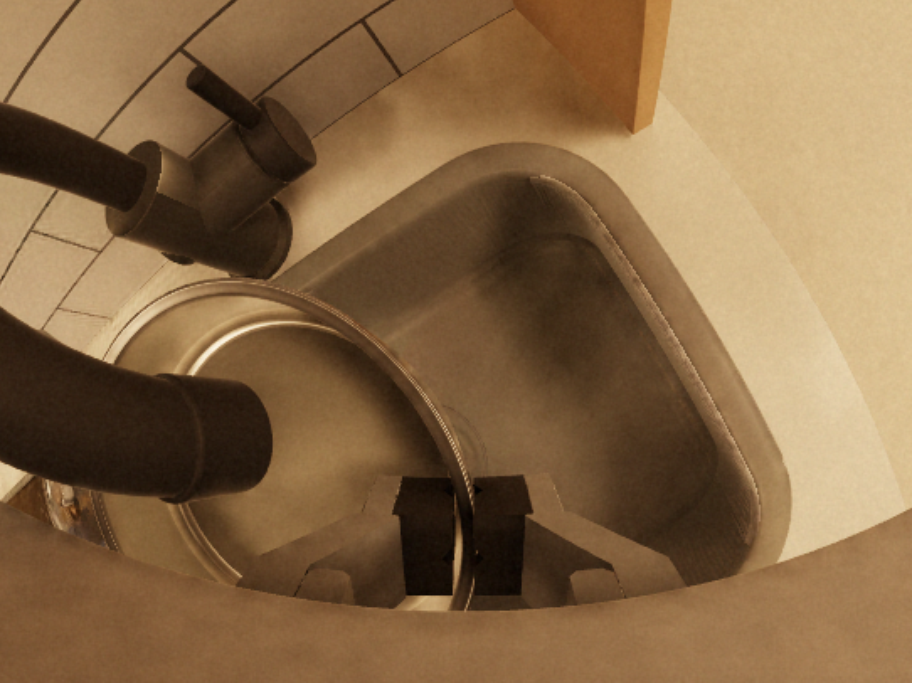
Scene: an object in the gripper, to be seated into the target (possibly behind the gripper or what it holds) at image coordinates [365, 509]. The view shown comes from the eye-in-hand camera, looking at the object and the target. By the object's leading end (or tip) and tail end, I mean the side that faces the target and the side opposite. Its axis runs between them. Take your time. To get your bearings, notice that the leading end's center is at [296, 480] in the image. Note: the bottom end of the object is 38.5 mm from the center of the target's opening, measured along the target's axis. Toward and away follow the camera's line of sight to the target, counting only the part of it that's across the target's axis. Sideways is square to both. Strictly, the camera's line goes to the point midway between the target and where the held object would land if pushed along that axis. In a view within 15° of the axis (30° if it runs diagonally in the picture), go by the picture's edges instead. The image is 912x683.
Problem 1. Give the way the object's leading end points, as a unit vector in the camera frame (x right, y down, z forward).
[0.10, 0.11, 0.99]
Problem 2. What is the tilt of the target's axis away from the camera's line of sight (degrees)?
32 deg
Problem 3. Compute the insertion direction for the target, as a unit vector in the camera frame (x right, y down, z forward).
[0.28, 0.19, 0.94]
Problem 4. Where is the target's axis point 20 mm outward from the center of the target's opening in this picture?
[334, 526]
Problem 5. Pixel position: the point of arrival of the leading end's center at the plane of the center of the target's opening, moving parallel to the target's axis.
[365, 458]
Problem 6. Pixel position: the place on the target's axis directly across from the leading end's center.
[298, 544]
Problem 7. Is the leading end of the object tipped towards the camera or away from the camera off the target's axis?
Away
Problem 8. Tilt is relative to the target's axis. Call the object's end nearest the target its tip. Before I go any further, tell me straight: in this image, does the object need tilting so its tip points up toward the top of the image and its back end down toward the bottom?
No
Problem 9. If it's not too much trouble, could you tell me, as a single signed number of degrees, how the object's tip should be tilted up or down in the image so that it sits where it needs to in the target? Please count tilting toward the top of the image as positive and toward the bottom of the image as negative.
-9°
